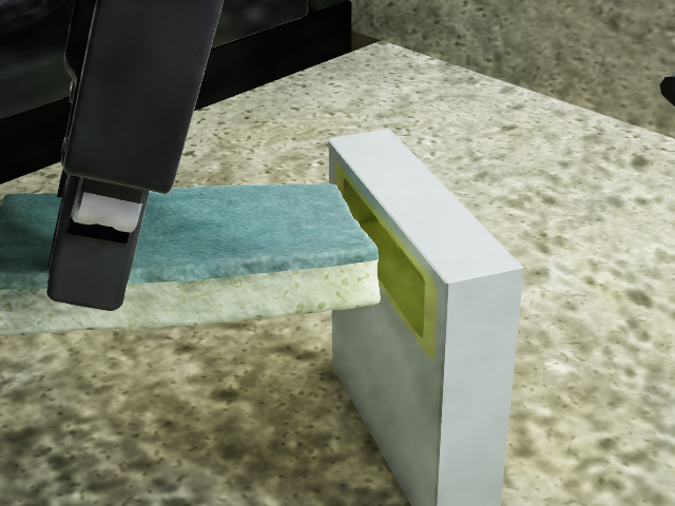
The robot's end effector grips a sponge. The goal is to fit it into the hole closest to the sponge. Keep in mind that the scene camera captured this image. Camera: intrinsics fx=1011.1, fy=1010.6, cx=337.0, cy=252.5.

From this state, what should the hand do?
Swing the sponge's tail end 7.2 degrees down in the image and 4.4 degrees closer to the camera, pivoting on its leading end. Roll it 9.9 degrees clockwise, as seen from its tail end. Shift the sponge 6 mm down in the image and 5 mm farther from the camera. Then slide it straight in.
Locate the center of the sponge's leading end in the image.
(358, 240)
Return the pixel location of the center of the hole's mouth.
(380, 252)
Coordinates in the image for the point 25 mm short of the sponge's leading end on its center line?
(283, 244)
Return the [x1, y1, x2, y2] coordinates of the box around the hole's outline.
[343, 181, 424, 334]
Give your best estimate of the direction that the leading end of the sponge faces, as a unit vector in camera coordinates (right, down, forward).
[0.98, -0.06, 0.20]
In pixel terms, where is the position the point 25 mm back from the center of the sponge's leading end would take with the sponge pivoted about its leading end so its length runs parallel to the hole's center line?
(285, 253)
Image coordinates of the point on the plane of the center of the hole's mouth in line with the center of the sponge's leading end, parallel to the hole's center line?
(381, 235)
